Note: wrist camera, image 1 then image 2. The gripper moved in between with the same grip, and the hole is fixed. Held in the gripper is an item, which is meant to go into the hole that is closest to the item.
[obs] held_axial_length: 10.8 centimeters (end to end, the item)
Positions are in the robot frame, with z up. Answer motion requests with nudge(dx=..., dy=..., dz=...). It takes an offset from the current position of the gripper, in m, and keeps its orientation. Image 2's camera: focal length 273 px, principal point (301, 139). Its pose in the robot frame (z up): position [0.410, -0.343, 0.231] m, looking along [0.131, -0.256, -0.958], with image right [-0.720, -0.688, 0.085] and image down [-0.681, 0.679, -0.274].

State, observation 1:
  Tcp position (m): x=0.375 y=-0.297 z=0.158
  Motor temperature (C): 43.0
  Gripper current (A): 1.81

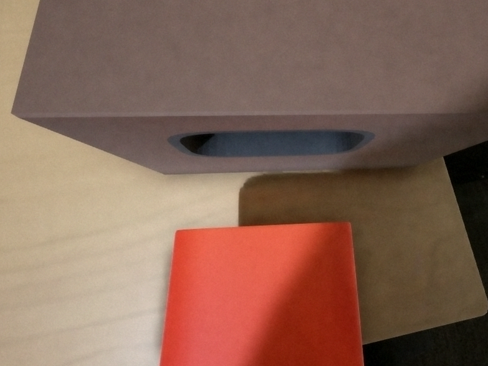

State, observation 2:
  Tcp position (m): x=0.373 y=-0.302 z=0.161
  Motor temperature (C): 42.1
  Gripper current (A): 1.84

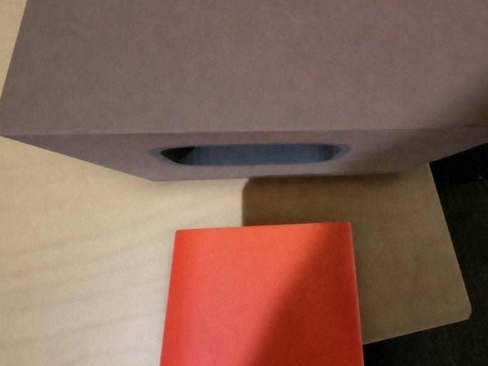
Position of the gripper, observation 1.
x=0.375 y=-0.297 z=0.158

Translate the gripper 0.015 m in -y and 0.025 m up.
nudge(dx=0.000, dy=-0.015, dz=0.025)
